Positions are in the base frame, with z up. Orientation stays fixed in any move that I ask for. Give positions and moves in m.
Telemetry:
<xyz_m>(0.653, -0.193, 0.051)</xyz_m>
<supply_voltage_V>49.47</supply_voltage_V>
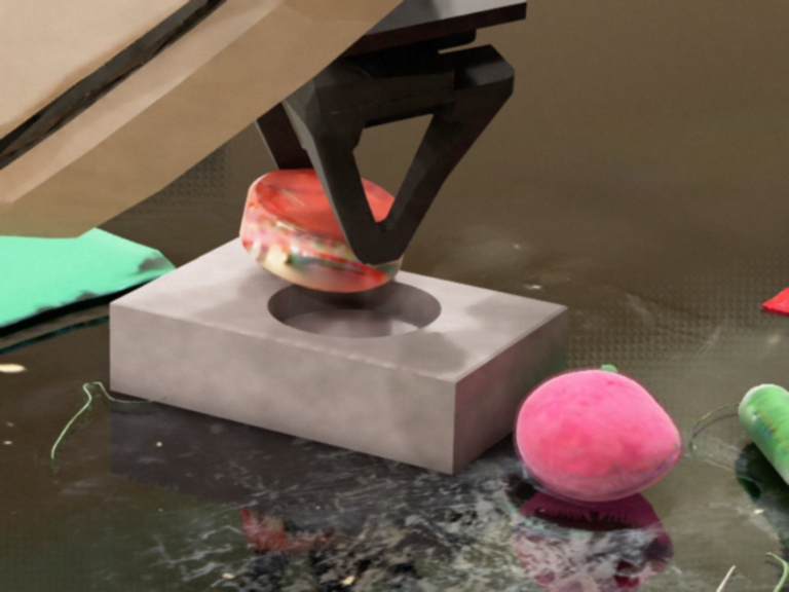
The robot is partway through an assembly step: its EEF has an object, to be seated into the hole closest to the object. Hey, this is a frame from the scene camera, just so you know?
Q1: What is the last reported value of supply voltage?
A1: 49.47 V
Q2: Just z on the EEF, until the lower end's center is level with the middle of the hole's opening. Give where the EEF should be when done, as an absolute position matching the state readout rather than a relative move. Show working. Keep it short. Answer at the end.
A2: Now at (0.653, -0.193, 0.051)
Move by (0.000, 0.000, -0.009)
x: 0.653 + 0.000 = 0.653
y: -0.193 + 0.000 = -0.193
z: 0.051 - 0.009 = 0.042
Answer: (0.653, -0.193, 0.042)
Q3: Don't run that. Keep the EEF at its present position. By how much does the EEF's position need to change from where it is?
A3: (0.000, 0.000, 0.000)
